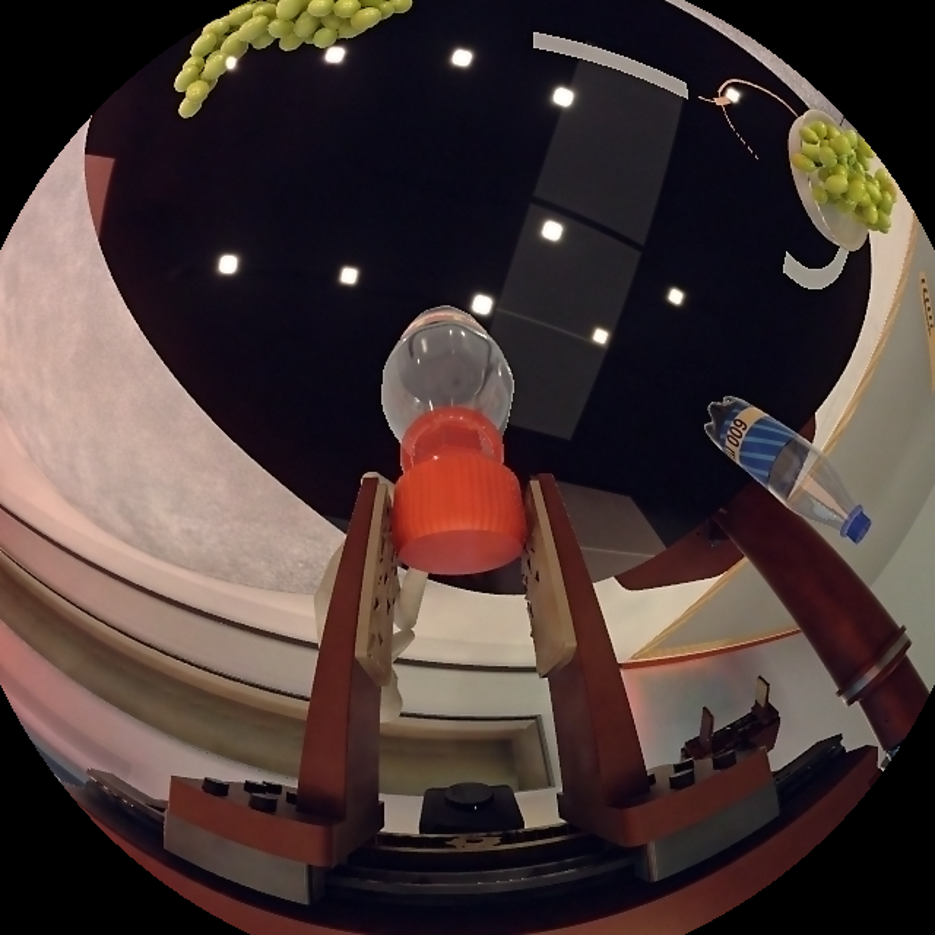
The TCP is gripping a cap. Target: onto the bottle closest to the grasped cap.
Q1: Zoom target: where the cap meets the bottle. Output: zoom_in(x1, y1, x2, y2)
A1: zoom_in(360, 360, 580, 580)
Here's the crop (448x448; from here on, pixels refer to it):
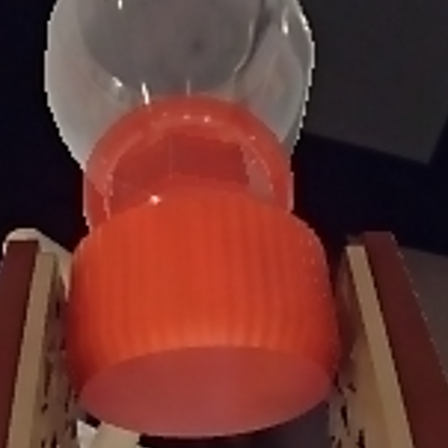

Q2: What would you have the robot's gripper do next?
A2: Tilt the cap's rear end 25 deg nearer to the camera, pivoting on its leading end. Move the cap 2.8 mm further from the camera. Then guide it straight on.

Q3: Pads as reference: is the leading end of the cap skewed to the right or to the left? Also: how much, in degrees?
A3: Left, 1 deg
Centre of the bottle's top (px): (193, 257)
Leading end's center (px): (198, 272)
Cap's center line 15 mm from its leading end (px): (205, 390)
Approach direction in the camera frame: [-0.07, -0.50, 0.86]
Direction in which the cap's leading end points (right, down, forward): [-0.07, -0.81, 0.58]
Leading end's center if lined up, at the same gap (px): (195, 292)
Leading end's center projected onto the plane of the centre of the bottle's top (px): (195, 238)
